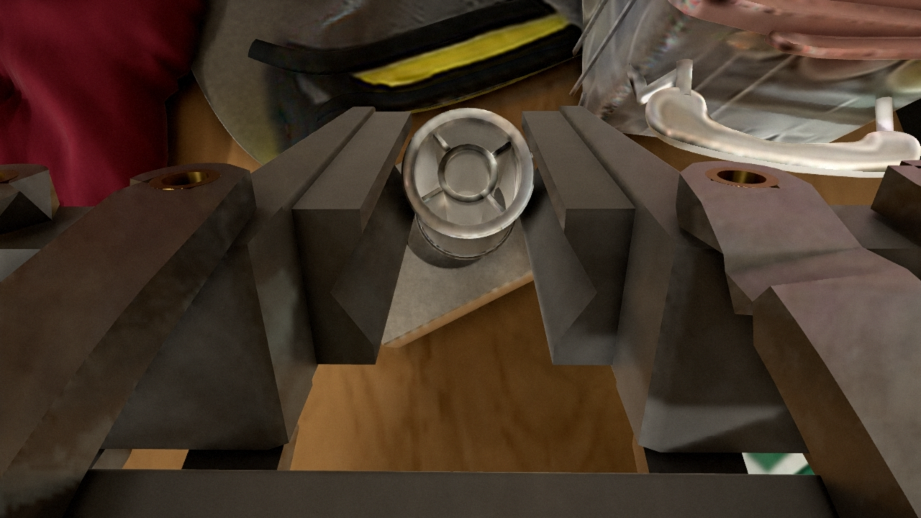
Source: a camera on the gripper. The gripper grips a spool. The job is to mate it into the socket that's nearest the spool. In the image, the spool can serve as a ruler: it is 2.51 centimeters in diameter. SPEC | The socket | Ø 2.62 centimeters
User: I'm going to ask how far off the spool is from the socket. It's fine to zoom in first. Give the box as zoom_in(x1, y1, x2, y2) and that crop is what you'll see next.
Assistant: zoom_in(340, 120, 560, 340)
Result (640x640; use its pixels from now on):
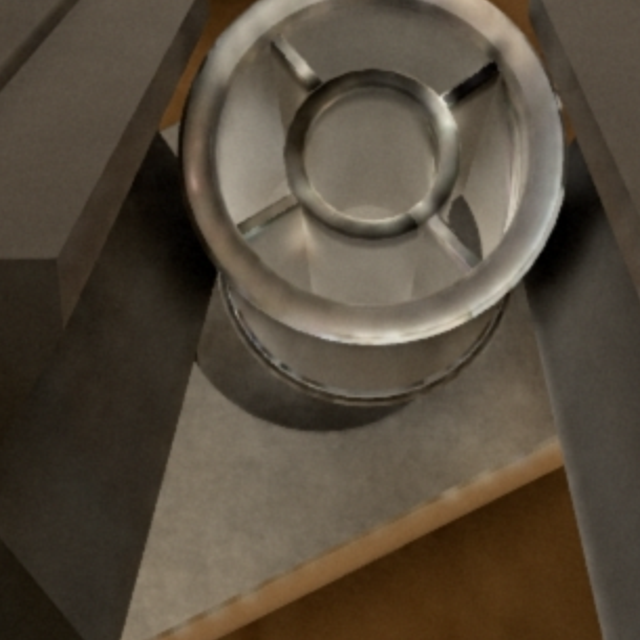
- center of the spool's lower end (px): [366, 258]
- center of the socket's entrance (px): [321, 288]
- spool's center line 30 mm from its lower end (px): [372, 164]
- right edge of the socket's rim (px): [468, 288]
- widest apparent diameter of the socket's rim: 293 px
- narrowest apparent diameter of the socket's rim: 281 px
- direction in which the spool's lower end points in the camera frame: [0.00, 0.11, 0.99]
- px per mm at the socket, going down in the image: 10.8
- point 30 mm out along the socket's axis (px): [316, 179]
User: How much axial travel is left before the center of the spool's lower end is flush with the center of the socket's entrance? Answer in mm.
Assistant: Unclear when looking along the axis: probably 6 to 21 mm. A look from the side would settle it.
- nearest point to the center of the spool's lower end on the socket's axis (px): [320, 260]
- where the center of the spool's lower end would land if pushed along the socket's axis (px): [365, 286]
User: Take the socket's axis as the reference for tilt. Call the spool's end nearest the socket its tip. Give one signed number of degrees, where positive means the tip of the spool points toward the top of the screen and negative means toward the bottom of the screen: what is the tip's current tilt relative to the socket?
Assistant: 4
